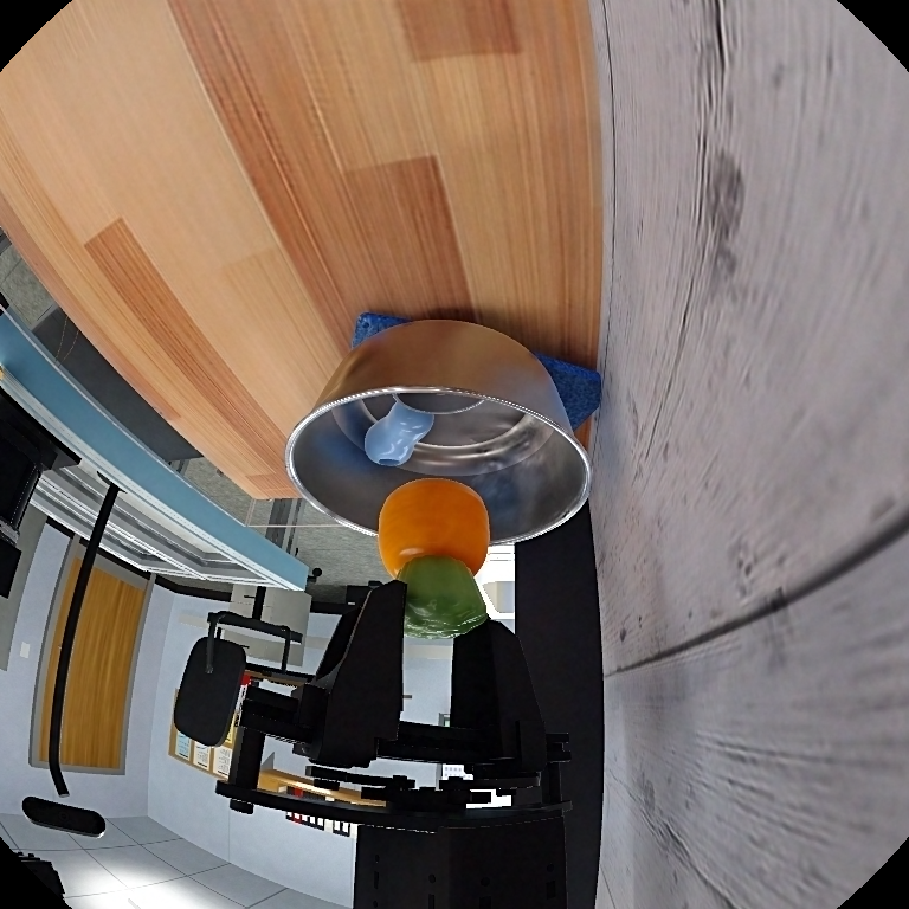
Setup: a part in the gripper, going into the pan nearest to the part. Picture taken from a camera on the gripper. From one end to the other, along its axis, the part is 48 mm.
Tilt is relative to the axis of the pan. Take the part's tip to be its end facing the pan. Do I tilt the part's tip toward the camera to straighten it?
Yes.
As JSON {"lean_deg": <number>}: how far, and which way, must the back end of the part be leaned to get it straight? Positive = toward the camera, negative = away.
{"lean_deg": -14}
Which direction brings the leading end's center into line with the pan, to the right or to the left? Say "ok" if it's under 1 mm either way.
ok
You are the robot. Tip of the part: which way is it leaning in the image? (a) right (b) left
b
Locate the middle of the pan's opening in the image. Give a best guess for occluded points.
[435, 492]
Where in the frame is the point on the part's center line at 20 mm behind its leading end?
[433, 553]
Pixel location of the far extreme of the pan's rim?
[432, 544]
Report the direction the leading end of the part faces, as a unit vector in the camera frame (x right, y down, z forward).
[-0.03, -0.68, 0.73]
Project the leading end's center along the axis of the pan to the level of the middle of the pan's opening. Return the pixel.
[434, 493]
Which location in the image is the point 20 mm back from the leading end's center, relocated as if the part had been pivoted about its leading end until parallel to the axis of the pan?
[430, 559]
